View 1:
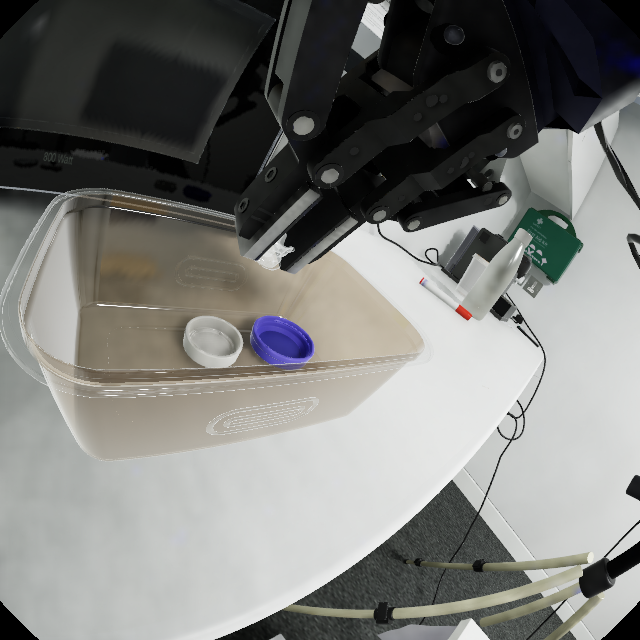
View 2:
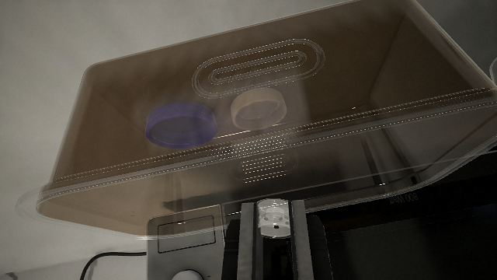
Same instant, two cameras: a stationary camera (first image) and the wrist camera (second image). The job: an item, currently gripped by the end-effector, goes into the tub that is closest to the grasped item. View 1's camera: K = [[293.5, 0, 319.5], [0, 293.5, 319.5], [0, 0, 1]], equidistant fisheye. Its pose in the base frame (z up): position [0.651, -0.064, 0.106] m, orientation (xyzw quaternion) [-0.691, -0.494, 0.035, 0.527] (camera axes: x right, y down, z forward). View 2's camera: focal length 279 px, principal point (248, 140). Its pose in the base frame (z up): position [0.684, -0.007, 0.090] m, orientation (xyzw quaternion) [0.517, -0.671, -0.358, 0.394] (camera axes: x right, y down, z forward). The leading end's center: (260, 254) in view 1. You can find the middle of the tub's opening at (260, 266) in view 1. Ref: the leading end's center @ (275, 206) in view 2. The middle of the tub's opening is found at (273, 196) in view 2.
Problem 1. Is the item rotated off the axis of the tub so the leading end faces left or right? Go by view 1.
Left

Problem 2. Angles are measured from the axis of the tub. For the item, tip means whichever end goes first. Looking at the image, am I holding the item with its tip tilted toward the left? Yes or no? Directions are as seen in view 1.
Yes

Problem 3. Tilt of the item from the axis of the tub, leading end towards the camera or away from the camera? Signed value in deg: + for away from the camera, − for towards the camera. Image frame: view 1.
4.5

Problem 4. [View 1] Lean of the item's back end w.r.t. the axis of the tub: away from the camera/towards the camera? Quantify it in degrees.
Towards, 4.5 deg

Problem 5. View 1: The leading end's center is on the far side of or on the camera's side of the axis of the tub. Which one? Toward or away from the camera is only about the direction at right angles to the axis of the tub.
Far side

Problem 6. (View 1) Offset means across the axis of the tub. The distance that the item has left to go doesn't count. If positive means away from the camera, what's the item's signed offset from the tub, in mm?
+4.1 mm

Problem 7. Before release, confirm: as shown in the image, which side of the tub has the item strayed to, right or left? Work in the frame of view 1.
Left

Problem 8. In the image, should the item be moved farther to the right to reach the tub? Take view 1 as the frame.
Yes
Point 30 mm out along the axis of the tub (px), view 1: (293, 198)
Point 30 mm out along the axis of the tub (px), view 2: (288, 270)
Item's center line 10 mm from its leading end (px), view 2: (274, 227)
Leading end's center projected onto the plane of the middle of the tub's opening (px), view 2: (273, 199)
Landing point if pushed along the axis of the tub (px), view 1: (257, 260)
